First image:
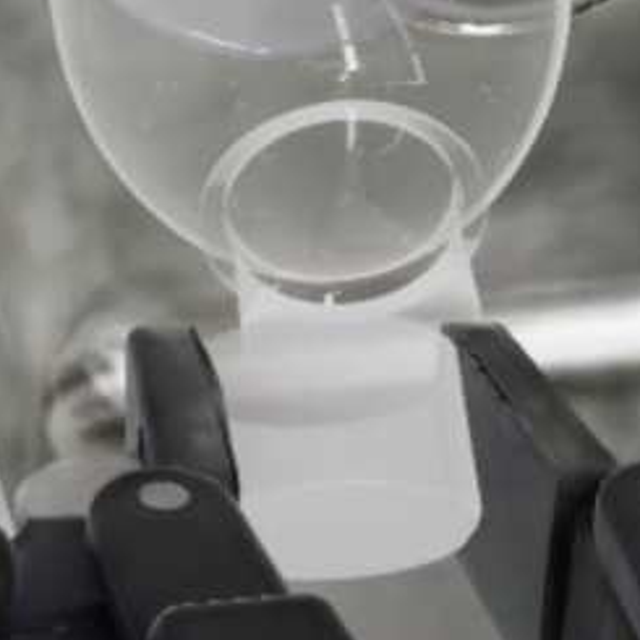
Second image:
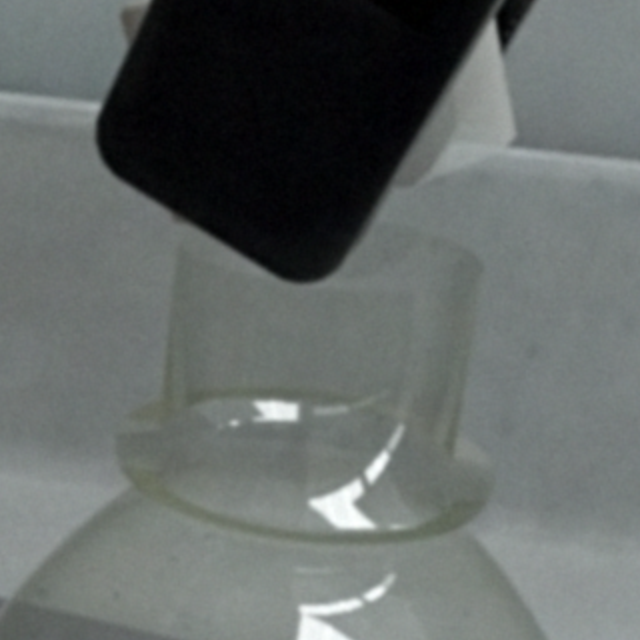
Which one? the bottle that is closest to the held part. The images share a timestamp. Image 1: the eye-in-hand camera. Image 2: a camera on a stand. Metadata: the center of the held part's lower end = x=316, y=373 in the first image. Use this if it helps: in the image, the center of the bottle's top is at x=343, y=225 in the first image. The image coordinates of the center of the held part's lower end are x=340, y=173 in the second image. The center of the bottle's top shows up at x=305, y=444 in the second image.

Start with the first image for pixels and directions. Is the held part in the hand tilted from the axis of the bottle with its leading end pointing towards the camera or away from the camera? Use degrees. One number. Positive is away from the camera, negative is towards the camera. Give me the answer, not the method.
-19
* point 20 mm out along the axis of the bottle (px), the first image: x=364, y=349
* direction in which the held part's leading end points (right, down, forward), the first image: [-0.01, -0.85, 0.52]
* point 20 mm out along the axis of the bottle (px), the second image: x=332, y=218
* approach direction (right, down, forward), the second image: [-0.08, 0.91, 0.40]
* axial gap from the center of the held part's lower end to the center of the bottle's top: 22.7 mm
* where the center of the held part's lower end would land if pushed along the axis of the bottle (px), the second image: x=310, y=424
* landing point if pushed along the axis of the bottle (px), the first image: x=296, y=230
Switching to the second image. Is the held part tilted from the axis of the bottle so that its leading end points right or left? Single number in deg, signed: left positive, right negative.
-19
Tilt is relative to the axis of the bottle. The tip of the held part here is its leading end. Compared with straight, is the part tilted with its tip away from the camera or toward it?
It's tilted with its tip toward the camera.
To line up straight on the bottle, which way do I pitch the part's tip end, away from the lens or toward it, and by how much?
Away from the lens, 2°
